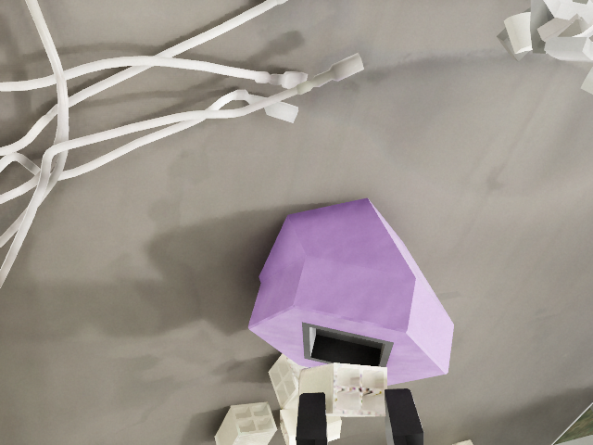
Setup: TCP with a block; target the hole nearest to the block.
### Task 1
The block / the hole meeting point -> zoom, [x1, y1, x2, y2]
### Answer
[260, 275, 430, 445]
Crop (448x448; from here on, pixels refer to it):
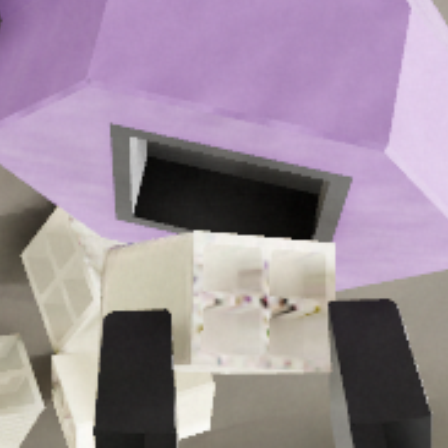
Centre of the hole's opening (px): (223, 200)
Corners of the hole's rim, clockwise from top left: (129, 136), (330, 181), (307, 257), (132, 216)
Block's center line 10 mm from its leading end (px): (212, 336)
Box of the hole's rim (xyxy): [129, 136, 330, 257]
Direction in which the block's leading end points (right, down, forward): [0.04, -0.95, 0.32]
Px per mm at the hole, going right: 8.6
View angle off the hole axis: 72 deg
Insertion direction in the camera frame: [0.24, -0.85, 0.48]
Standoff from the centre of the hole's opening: 5.6 mm
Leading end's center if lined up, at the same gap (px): (214, 246)
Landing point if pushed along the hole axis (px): (224, 199)
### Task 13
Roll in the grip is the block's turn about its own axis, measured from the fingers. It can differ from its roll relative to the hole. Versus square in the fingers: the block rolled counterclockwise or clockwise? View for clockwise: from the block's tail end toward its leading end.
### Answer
Clockwise
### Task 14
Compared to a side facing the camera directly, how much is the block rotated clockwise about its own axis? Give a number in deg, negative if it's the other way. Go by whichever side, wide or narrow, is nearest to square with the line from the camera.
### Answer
28
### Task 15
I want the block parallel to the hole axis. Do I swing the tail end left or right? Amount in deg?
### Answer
11 deg left
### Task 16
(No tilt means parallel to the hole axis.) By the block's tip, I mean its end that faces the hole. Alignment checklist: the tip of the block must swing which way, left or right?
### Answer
right
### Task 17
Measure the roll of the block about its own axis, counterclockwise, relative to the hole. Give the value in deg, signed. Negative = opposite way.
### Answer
-27
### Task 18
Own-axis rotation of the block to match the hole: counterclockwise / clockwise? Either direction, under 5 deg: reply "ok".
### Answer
Counterclockwise
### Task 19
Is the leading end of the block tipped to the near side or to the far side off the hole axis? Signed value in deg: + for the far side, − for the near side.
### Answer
-11
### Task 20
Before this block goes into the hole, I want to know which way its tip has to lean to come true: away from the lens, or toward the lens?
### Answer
Away from the lens
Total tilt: 16 deg
